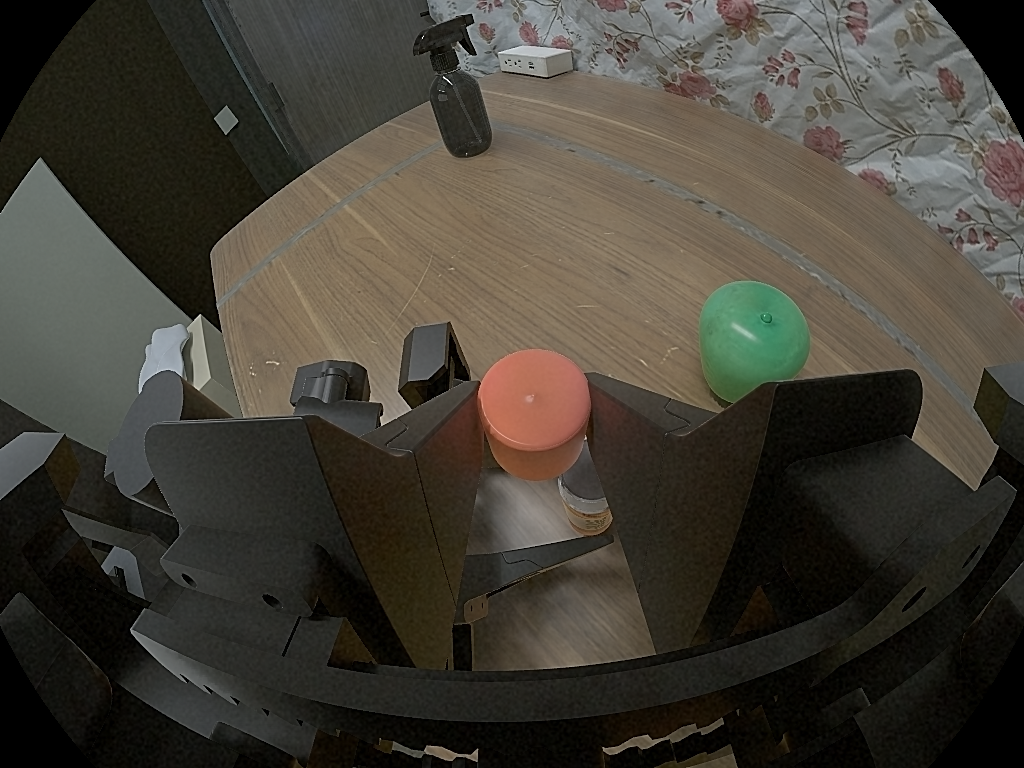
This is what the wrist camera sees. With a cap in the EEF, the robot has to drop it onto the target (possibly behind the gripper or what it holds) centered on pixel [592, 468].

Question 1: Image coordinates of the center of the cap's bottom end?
(536, 435)
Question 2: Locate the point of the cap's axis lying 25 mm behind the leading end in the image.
(534, 394)
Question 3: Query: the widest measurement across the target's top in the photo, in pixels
69 px
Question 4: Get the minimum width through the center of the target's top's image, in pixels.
65 px
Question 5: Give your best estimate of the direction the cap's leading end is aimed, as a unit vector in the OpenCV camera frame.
[0.08, 0.49, 0.87]
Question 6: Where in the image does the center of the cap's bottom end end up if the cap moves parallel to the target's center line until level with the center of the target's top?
(547, 465)
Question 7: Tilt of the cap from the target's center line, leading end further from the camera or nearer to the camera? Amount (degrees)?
0°
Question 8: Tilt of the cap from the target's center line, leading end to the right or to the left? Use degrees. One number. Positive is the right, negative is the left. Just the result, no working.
-6
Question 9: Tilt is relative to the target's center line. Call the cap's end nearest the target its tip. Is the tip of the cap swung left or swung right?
It's swung left.
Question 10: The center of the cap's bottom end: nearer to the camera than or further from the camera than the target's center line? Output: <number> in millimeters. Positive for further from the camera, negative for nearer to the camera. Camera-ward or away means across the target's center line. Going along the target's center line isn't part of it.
4.2
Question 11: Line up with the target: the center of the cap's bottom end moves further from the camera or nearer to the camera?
Nearer
